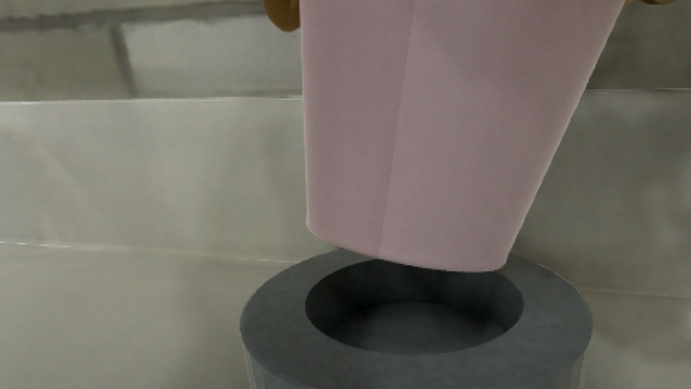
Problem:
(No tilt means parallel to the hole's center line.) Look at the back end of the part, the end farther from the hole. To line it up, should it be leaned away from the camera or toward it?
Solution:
Toward it

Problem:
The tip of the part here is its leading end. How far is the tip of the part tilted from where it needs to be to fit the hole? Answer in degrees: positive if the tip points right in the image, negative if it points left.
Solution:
-12°

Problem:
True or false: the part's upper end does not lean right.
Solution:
false

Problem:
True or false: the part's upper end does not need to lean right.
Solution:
true

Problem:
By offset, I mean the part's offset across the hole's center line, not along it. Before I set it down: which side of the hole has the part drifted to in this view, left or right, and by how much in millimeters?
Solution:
Left, 2.2 millimeters

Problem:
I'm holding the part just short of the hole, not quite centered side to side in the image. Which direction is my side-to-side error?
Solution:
Leftward.

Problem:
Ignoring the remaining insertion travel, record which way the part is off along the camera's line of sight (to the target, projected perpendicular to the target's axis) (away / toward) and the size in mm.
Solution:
Away, 2.4 mm

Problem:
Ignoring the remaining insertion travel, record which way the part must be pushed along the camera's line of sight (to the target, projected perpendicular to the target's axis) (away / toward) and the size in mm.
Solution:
Toward, 2.4 mm
